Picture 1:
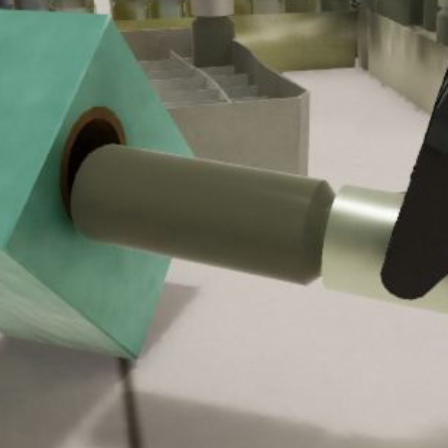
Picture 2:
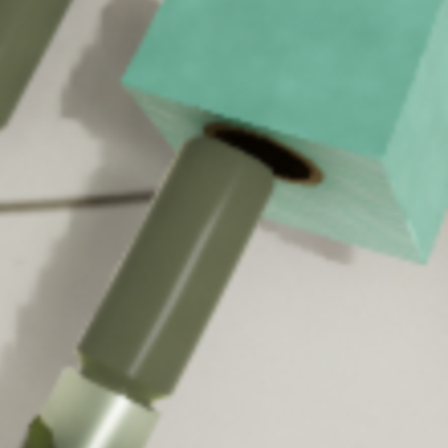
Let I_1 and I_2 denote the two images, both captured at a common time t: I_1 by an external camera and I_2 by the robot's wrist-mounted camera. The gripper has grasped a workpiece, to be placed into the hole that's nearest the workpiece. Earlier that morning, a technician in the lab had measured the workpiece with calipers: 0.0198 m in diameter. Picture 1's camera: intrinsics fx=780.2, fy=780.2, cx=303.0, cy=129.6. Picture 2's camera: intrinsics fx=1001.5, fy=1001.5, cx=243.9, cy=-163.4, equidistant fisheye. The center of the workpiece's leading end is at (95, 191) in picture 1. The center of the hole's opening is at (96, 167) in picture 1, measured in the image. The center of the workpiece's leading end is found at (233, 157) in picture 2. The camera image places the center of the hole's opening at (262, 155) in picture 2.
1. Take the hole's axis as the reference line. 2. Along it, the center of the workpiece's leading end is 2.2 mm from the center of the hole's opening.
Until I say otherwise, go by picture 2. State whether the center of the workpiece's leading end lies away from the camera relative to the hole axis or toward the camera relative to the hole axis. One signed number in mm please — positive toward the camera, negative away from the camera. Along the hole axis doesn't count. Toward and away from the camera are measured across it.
-2
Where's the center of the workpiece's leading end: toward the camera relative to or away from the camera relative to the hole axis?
Away
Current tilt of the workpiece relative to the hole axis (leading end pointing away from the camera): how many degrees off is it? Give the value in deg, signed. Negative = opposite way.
-3.3
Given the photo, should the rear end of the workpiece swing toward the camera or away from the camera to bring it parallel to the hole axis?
Toward
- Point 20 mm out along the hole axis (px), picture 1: (183, 177)
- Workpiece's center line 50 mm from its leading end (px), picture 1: (332, 235)
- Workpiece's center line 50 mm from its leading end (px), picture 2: (115, 387)
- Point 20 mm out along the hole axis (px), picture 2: (220, 247)
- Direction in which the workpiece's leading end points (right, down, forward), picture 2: [0.42, -0.77, 0.48]
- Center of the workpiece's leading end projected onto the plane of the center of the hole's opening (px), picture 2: (237, 147)
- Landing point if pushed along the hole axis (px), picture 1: (86, 189)
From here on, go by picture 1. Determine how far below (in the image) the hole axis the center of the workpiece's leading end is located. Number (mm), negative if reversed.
+5
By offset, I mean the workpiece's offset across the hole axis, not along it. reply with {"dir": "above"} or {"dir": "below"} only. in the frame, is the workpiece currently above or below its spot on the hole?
{"dir": "below"}
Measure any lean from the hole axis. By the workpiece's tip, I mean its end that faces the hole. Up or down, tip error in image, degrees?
Up 3.5°
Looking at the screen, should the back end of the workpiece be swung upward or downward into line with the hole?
upward
